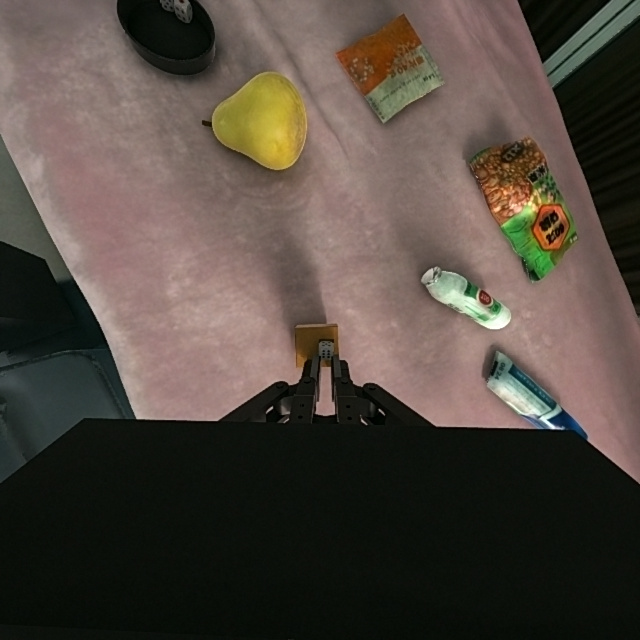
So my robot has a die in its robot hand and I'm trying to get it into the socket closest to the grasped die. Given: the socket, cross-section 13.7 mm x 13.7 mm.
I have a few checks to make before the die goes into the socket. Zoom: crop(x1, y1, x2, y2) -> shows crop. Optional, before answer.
crop(270, 290, 370, 390)
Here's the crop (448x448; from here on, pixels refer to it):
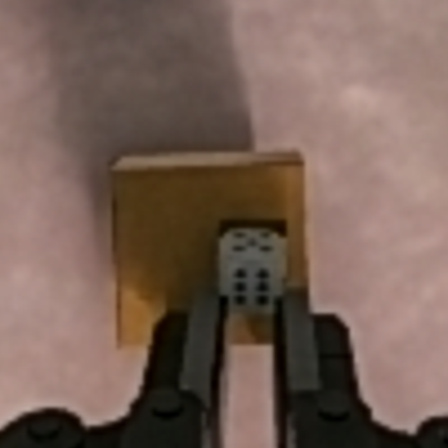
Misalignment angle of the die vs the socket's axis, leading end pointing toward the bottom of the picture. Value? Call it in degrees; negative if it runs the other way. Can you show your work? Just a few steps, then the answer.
Leading end at [252, 256]
10 mm back along its center line: [251, 281]
If it were straight, that would be at [252, 267]
The difference has a component of 14.1 px toward the bottom of the picture
At about 5.25 px/mm, that's 14.1 / 5.25 = 2.7 mm
Its tail end leans asin(2.7 / 10) = 16° that way, so its leading end points toward the top of the picture
=> -16
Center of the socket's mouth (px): [252, 252]
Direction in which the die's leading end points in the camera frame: [0.04, -0.35, 0.94]
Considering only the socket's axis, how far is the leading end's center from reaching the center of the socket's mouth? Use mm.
Unclear from nearly end-on: roughly 0 to 23 mm. A side view would settle it.
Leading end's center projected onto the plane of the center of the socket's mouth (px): [252, 253]
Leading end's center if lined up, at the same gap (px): [252, 255]
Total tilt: 16°
